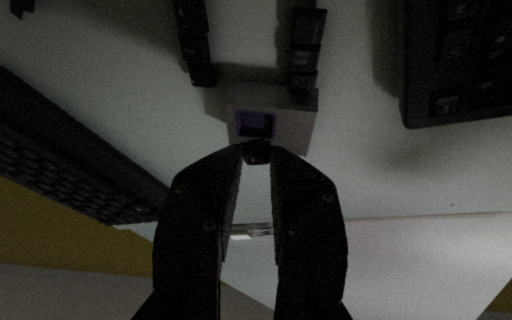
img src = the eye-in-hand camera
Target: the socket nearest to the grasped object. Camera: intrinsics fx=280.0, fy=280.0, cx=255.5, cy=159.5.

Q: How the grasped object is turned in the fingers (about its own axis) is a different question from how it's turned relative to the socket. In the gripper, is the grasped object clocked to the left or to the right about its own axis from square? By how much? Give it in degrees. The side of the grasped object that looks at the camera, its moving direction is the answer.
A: Left, 8.9 deg
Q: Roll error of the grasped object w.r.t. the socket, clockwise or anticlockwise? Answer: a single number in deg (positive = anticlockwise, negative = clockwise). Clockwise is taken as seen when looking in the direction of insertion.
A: 7.5
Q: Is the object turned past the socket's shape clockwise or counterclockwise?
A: counterclockwise
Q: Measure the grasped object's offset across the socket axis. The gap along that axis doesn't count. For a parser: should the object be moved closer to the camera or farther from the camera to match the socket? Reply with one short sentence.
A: It should be moved farther from the camera.
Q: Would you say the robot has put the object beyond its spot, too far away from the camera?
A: No
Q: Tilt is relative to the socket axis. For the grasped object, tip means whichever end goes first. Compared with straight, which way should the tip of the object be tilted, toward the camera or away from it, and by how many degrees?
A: Toward the camera, 4.9°
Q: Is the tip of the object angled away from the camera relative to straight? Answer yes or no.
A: yes
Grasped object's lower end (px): (257, 144)
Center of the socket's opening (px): (255, 125)
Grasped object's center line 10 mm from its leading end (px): (256, 157)
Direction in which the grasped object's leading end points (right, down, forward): [0.03, -0.77, 0.64]
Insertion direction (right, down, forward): [0.14, -0.80, 0.58]
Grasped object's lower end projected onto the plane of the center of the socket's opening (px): (261, 118)
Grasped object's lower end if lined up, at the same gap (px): (250, 151)
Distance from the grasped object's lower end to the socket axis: 8.5 mm
